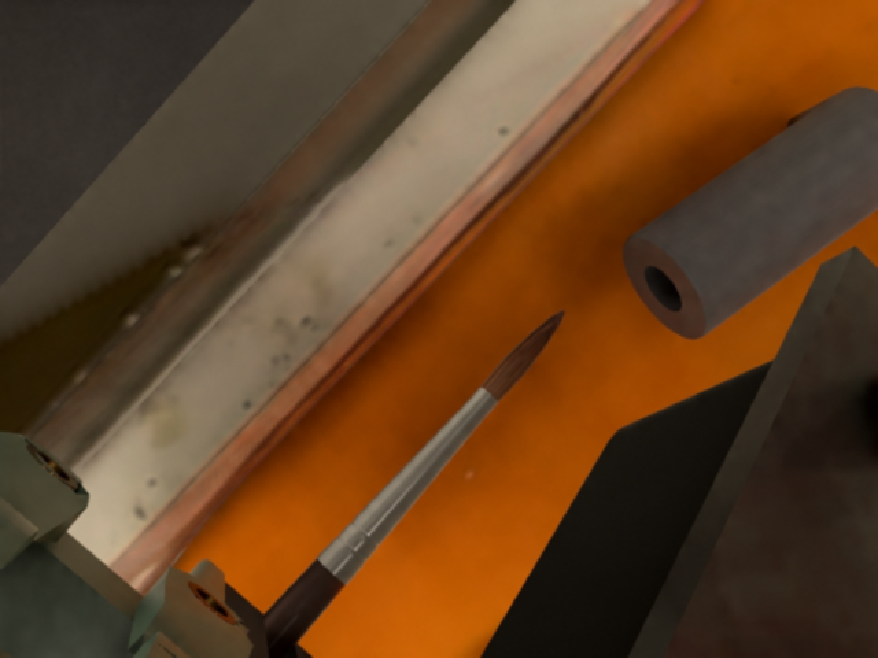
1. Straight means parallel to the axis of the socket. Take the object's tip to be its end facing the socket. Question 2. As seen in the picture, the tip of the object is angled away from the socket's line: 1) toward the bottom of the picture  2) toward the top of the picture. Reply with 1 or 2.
2
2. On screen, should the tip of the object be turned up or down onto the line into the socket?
down
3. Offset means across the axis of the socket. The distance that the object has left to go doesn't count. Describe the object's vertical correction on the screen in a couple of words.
Move it down
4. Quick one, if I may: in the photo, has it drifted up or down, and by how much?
Up, 6.3 mm
